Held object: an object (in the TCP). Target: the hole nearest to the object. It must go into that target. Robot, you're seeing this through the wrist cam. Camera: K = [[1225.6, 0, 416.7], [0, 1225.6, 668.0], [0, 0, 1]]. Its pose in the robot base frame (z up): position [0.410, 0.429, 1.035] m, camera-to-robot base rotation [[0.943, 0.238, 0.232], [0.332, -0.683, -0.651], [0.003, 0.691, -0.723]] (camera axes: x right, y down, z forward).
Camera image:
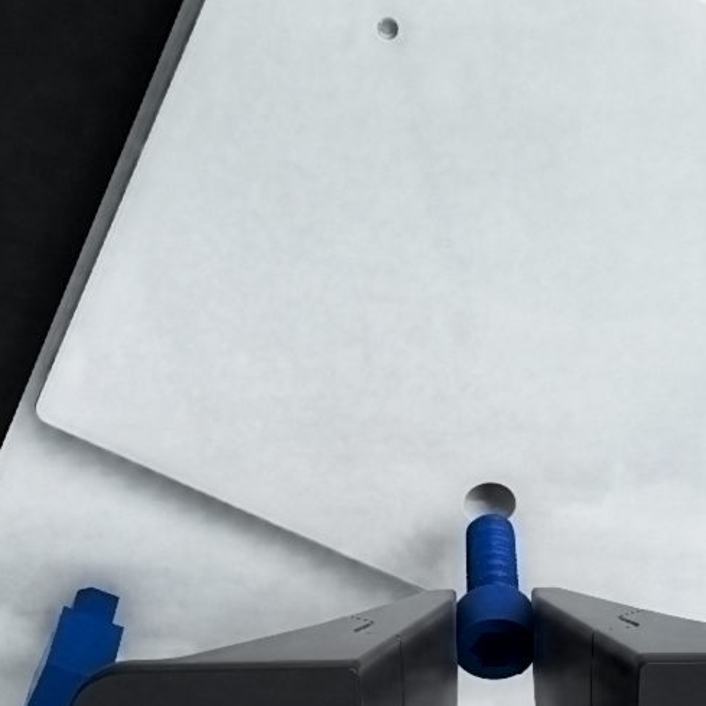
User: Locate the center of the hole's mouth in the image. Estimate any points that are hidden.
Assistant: [489, 504]

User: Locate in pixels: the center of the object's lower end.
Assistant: [490, 533]

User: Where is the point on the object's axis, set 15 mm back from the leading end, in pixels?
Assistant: [492, 592]

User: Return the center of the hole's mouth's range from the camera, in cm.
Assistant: 21.7 cm

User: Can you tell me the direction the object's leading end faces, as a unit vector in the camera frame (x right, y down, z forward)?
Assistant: [0.02, -0.69, 0.72]

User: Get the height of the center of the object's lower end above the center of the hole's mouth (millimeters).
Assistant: 14

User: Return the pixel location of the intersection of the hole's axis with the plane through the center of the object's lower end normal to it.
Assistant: [493, 554]

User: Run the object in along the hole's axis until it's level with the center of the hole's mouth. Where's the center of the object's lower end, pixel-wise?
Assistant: [486, 484]

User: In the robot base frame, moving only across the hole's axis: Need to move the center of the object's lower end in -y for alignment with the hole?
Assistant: Yes

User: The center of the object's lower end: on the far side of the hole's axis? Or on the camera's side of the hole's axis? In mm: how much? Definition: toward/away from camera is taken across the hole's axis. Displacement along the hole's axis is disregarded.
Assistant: 4 mm to the camera's side

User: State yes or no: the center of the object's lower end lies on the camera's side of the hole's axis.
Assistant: Yes

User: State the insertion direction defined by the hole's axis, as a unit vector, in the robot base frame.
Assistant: [0.00, 0.00, -1.00]

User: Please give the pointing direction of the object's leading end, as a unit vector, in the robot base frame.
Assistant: [0.02, 0.01, -1.00]

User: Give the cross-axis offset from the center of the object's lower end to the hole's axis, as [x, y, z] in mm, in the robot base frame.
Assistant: [2.1, -3.9, 0.0]

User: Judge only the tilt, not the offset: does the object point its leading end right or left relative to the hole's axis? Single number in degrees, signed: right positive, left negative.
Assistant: 1

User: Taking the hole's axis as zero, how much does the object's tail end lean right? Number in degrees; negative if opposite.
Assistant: -1
